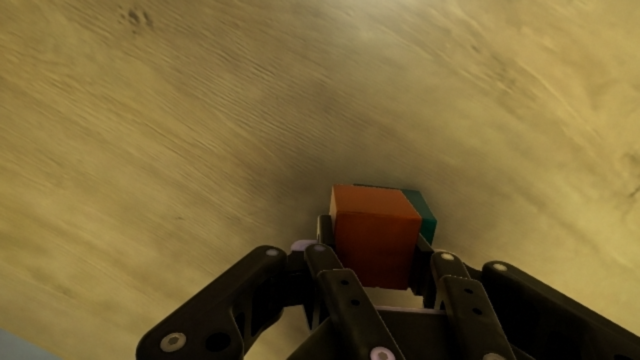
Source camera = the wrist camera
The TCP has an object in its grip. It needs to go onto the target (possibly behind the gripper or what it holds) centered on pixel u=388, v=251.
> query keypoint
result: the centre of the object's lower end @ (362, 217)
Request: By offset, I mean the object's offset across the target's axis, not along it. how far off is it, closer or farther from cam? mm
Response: closer, 28.3 mm

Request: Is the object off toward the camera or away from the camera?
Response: toward the camera

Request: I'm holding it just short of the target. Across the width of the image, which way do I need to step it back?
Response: To the right.

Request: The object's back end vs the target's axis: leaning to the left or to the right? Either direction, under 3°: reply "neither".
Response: Right

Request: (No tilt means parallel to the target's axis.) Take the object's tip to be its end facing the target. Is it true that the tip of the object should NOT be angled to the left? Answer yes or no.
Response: yes

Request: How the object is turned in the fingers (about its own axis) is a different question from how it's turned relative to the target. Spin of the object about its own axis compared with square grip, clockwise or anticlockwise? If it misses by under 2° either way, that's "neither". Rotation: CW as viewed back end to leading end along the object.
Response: neither

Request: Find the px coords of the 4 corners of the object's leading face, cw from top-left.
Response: (332, 183), (400, 189), (389, 249), (325, 244)

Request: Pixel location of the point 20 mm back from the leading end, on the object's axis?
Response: (367, 233)

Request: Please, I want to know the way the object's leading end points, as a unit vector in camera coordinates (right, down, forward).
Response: [0.00, -0.29, 0.96]

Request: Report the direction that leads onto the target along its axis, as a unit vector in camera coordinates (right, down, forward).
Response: [0.09, -0.32, 0.94]

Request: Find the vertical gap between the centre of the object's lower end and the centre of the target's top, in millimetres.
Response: 4.7

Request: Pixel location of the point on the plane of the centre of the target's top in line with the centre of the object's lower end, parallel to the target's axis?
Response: (361, 214)

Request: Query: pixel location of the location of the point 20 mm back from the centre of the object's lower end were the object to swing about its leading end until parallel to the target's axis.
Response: (363, 234)

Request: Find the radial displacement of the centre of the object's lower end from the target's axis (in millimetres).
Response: 30.9
